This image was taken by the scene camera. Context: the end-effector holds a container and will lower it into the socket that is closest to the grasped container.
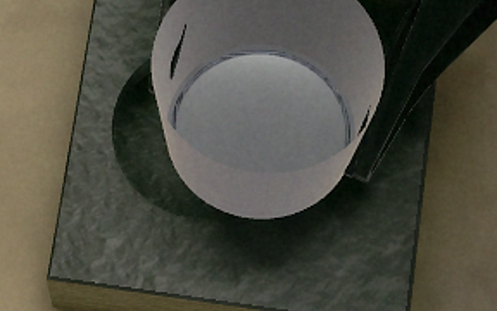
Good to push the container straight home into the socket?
Not yet. Tilt the container's tail end 3.0° towards the camera, pivoting on its bottom. Shift the container 15 mm left and 6 mm away from the camera. Then slide it straight in.
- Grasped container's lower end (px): (260, 132)
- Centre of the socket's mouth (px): (206, 128)
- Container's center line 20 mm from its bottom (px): (263, 104)
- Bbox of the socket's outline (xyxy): [111, 40, 302, 220]
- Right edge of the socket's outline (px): (302, 137)
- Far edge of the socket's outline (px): (214, 40)
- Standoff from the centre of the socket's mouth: 19 mm
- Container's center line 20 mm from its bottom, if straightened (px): (263, 107)
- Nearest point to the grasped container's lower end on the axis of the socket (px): (207, 106)
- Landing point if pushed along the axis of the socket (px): (257, 153)
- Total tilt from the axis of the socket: 3.0°
